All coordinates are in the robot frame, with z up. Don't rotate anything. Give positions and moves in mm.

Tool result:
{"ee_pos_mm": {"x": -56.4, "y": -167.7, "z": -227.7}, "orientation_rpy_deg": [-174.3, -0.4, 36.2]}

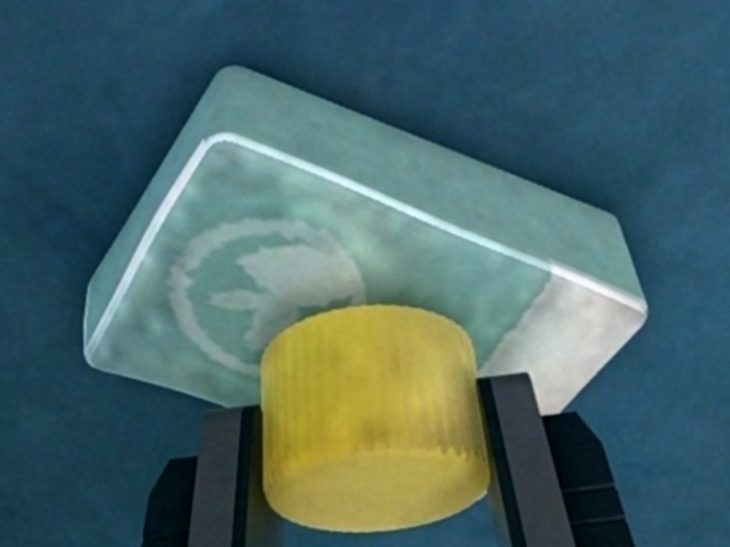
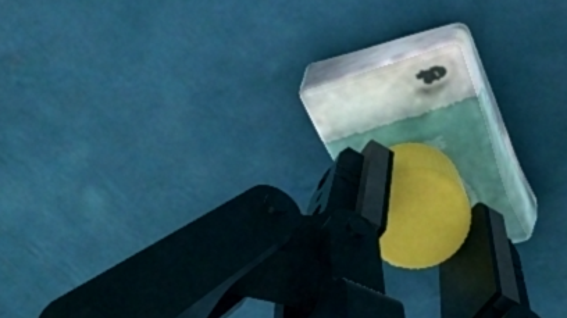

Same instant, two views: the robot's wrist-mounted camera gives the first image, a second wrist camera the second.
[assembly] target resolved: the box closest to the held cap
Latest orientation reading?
[-174.3, -0.4, 36.2]

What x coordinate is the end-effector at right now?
-56.4

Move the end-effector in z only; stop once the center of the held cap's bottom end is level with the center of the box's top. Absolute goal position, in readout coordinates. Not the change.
{"x": -56.4, "y": -167.7, "z": -233.9}
